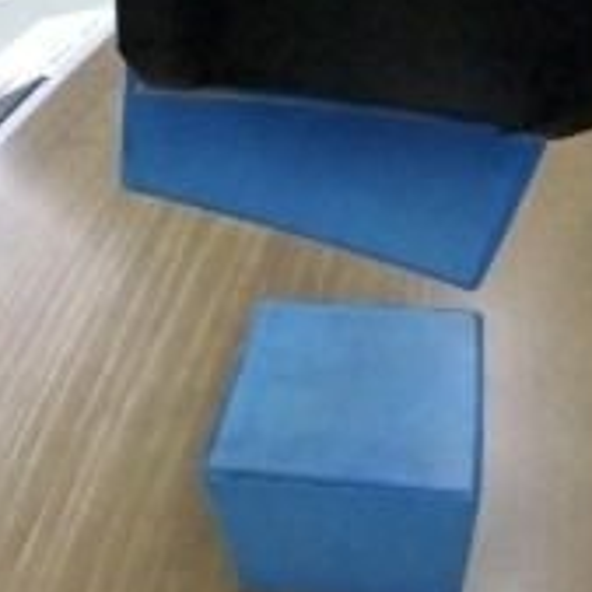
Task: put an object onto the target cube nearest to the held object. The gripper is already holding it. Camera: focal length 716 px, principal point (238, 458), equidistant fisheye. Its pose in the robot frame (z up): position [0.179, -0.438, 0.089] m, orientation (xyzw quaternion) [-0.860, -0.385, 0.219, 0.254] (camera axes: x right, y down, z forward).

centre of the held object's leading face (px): (324, 153)
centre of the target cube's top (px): (353, 381)
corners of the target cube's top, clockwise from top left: (253, 295), (485, 304), (482, 500), (194, 475)
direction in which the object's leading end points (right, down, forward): [-0.15, 0.59, 0.79]
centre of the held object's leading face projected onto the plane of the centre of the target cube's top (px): (351, 391)
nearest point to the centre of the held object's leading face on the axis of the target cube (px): (327, 144)
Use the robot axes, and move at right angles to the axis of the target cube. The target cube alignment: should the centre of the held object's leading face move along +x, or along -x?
-x
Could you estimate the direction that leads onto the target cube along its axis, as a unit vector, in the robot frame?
[0.00, 0.00, -1.00]
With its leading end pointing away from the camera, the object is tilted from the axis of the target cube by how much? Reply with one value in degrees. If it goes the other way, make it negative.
1
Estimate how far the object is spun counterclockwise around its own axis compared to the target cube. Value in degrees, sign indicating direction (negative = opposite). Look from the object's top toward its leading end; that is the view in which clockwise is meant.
-1
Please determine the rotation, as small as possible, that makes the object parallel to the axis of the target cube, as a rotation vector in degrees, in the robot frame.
[14, -13, 0]
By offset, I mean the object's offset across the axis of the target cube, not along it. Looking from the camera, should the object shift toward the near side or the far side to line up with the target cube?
Far side
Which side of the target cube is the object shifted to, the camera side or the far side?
The camera side, 1.5 mm.
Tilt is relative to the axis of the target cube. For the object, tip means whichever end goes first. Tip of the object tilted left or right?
Left
